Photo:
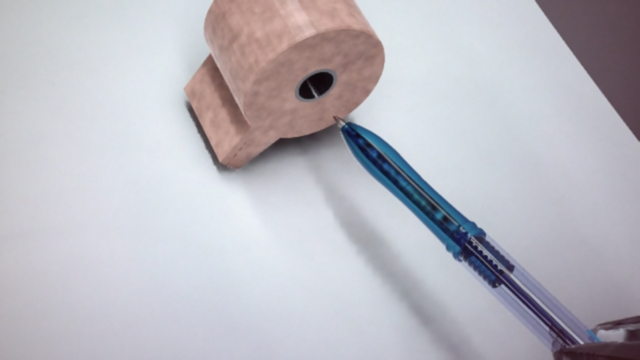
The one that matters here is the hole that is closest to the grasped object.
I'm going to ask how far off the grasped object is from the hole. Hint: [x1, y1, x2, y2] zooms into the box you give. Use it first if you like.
[240, 10, 430, 200]
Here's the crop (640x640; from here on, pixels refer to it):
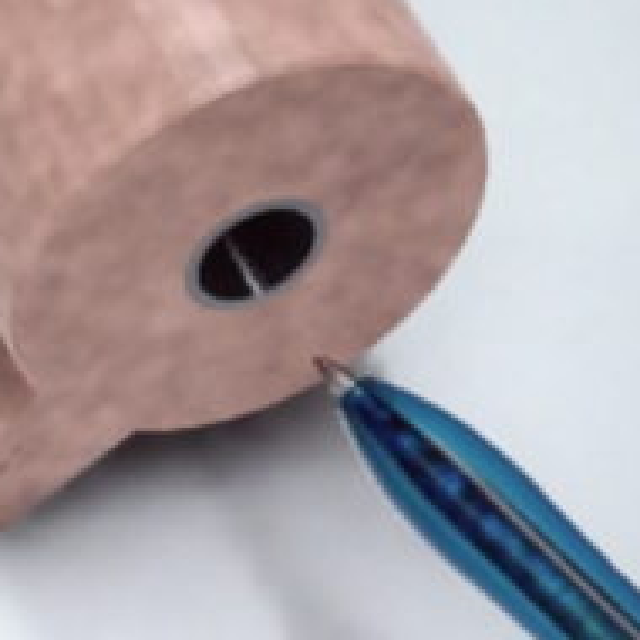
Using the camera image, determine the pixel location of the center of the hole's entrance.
(256, 254)
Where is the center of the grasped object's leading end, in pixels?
(315, 356)
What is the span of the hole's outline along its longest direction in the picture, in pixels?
129 px
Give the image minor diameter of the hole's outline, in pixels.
75 px
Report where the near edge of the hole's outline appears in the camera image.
(237, 222)
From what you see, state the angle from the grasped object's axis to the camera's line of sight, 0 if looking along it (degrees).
60 deg
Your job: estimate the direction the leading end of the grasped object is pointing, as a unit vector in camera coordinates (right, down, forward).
[-0.62, -0.62, 0.48]
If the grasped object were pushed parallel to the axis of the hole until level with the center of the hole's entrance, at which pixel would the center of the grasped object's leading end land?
(257, 257)
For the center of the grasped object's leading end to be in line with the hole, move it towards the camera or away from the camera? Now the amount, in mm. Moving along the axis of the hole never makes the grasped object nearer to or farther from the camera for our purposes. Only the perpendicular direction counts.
0 mm
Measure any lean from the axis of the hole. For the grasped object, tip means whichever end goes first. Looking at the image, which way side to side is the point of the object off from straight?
Left
